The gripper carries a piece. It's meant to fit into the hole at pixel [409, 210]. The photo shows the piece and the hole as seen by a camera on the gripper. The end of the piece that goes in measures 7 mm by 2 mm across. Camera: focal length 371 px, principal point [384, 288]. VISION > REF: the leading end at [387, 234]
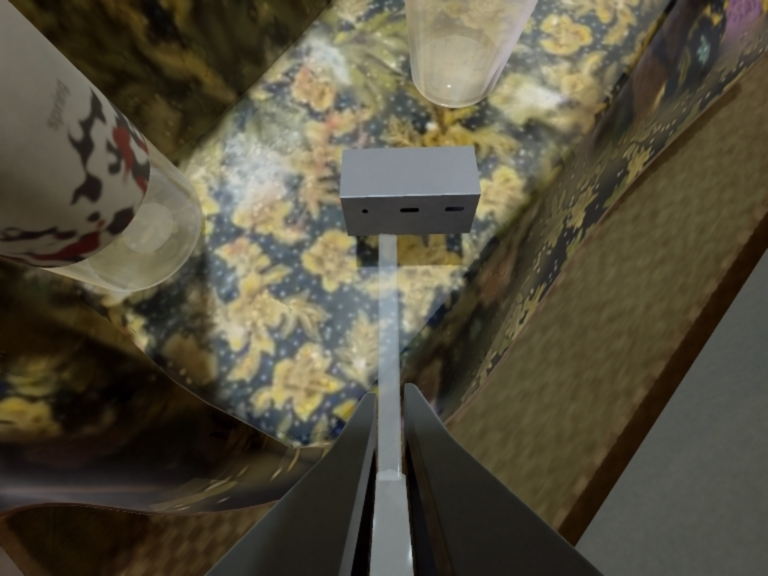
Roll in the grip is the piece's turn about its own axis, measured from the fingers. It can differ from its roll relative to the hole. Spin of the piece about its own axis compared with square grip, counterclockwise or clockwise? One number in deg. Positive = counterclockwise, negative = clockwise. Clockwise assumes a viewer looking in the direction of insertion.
-10

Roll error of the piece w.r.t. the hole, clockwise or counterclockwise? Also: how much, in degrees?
11° clockwise

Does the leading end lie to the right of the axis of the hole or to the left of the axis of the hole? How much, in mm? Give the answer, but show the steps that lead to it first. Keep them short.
Leading end at [387, 234], hole at [409, 210]
Gap along the axis ≈ 11.9 mm
Pushed straight in, it lands at [387, 210]
Its miss has a component of 22.2 px left
Scale that way ≈ 2.48 px/mm
Offset = 22.2 / 2.48 = 9.0 mm
So: 9.0 mm left

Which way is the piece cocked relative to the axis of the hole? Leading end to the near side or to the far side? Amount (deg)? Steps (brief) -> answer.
If it were straight, the piece would be seen about 55° from end-on
It's seen about 55° from end-on
Its rear end leans 55 - 55 = 0°
So: 0°

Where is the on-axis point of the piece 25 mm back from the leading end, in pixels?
[388, 292]

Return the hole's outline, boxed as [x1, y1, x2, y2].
[400, 207, 419, 212]

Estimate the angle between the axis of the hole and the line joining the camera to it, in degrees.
51

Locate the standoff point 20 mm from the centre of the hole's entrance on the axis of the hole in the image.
[411, 252]

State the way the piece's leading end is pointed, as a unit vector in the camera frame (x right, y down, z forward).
[-0.01, -0.89, 0.45]

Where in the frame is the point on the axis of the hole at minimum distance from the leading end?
[410, 234]
